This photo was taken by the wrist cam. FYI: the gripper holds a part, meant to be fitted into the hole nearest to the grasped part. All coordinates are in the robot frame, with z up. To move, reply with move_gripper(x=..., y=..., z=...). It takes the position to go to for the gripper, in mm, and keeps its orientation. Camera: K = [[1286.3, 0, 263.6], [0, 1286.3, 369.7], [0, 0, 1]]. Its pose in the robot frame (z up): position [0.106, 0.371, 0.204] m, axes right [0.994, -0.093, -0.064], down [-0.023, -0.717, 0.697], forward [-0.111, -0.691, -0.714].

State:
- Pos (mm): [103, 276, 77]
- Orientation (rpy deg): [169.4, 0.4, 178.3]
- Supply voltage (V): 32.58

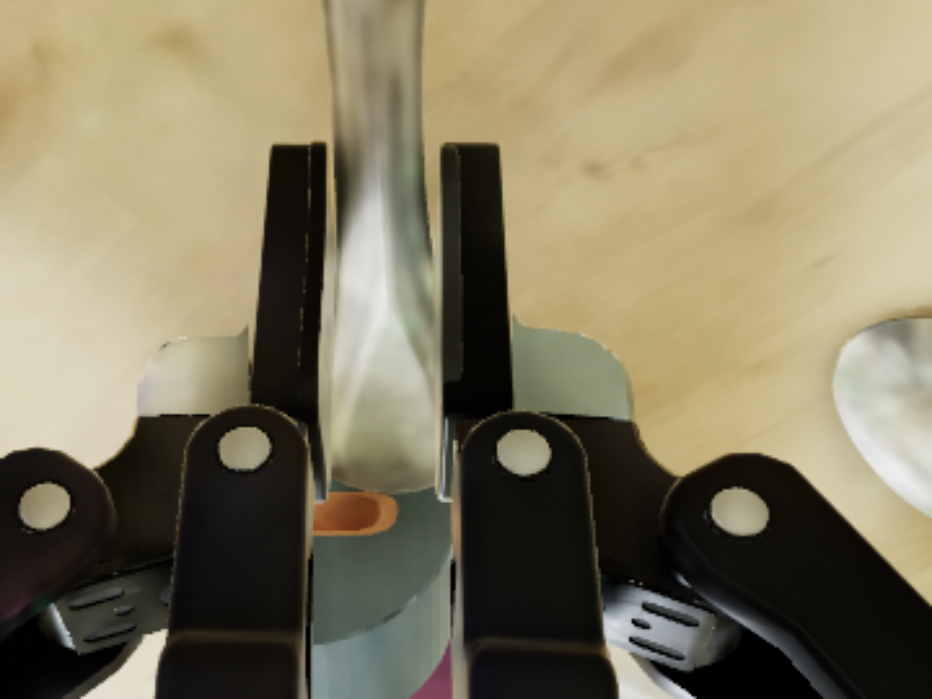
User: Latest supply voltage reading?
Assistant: 32.58 V

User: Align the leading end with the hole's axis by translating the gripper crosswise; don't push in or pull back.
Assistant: move_gripper(x=86, y=276, z=76)
